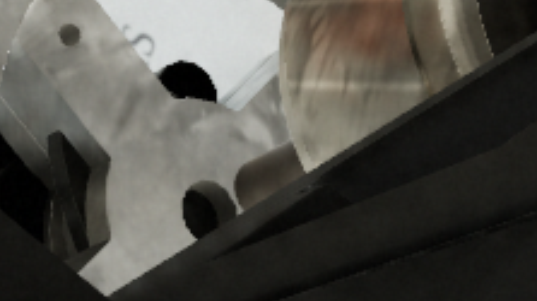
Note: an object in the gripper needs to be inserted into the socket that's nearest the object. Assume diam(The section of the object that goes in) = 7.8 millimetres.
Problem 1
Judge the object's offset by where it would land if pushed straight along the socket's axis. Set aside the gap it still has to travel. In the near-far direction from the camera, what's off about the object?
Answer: It's too far from the camera.

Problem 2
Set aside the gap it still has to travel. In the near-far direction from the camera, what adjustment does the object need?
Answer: Move it nearer the camera.

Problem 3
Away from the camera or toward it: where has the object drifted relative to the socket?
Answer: Away from it

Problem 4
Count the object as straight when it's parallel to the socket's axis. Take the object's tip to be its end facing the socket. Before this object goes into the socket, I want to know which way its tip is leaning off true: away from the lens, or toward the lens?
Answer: Away from the lens

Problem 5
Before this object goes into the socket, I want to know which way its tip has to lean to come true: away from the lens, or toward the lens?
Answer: Toward the lens

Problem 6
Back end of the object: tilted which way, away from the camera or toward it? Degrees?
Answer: Toward the camera, 7°
